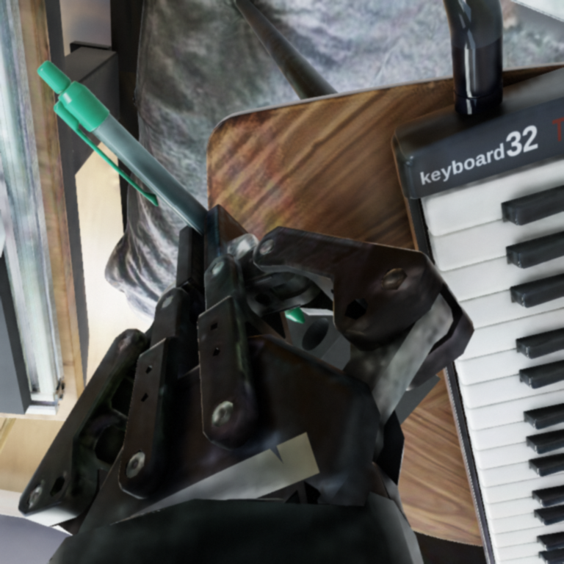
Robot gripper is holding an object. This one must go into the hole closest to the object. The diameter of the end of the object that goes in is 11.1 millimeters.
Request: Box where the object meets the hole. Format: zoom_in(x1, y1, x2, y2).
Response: zoom_in(270, 260, 370, 360)
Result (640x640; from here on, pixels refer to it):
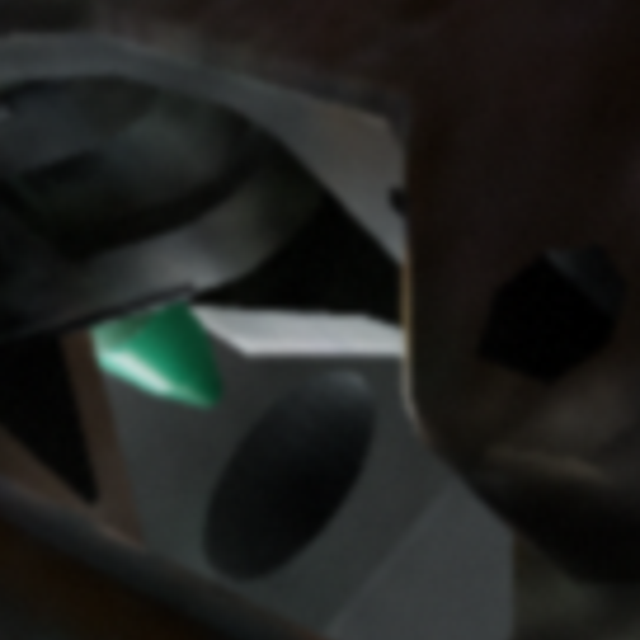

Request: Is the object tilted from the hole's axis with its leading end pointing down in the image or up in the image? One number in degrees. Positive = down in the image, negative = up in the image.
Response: 6

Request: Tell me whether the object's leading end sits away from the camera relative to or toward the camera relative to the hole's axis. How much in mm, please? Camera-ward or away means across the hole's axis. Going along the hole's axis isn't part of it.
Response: away, 9.6 mm

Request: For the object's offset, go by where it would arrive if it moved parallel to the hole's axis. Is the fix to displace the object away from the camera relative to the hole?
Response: No

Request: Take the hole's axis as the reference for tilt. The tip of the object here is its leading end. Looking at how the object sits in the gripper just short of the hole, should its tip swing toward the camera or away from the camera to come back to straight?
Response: Its tip should swing 12° toward the camera.

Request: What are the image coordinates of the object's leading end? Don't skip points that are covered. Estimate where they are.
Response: [213, 396]

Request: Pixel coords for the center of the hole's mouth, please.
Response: [287, 475]

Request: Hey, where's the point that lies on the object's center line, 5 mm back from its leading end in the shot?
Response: [173, 356]

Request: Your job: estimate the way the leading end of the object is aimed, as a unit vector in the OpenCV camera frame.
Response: [0.58, 0.59, 0.55]

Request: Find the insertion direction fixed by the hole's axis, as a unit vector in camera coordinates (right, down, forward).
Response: [0.74, 0.56, 0.38]

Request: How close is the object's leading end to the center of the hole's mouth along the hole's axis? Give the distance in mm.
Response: 3.2 mm

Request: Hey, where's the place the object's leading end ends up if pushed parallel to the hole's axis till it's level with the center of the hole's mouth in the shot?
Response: [245, 419]

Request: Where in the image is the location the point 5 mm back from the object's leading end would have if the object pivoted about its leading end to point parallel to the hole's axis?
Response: [162, 358]

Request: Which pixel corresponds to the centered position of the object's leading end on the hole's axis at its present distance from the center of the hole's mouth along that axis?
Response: [253, 450]
